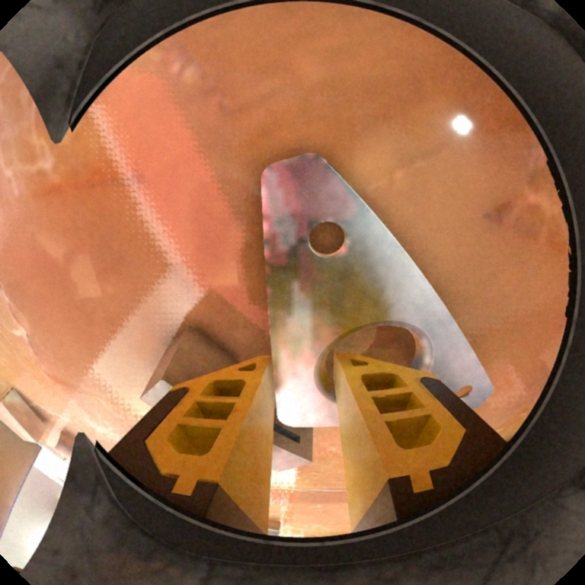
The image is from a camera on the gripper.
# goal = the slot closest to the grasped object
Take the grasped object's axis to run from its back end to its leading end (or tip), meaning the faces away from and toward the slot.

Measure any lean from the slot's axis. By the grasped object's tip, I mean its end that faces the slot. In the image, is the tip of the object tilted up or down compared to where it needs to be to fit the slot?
down
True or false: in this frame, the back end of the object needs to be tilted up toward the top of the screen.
False
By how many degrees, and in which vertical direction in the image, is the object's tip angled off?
4° down
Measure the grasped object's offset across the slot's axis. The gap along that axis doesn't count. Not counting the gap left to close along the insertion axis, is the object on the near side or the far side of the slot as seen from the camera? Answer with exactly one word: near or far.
near
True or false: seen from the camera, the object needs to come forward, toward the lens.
False
